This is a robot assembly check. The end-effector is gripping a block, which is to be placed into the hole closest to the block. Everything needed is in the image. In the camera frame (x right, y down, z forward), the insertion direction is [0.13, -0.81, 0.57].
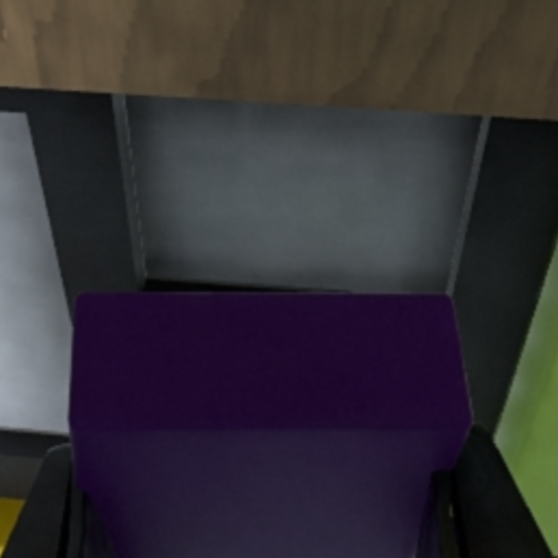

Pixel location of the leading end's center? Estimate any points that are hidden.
(252, 388)

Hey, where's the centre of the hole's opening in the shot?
(293, 218)

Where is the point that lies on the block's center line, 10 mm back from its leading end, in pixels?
(257, 500)

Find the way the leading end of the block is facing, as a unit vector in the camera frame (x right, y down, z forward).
[-0.02, -0.83, 0.56]

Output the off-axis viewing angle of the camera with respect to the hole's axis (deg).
49°

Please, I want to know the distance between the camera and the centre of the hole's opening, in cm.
10.5 cm

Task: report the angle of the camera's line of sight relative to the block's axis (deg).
59°

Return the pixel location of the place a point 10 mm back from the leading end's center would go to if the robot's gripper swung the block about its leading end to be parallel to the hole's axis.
(238, 498)

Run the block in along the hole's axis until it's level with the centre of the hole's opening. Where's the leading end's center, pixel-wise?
(272, 230)

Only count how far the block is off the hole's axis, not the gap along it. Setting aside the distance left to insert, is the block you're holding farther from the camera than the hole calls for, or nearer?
Farther

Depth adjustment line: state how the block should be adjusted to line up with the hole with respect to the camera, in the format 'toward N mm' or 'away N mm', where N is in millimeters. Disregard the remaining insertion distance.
toward 2 mm

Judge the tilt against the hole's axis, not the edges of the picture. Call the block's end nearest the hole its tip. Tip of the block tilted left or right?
Left

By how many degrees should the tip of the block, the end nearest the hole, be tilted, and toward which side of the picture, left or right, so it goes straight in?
8° to the right

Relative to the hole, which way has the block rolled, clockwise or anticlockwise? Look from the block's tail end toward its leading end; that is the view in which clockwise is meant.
clockwise

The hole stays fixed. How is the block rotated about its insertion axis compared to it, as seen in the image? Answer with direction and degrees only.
clockwise 4 degrees

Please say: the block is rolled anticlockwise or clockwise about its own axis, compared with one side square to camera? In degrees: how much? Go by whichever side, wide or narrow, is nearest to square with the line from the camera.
clockwise, 5°
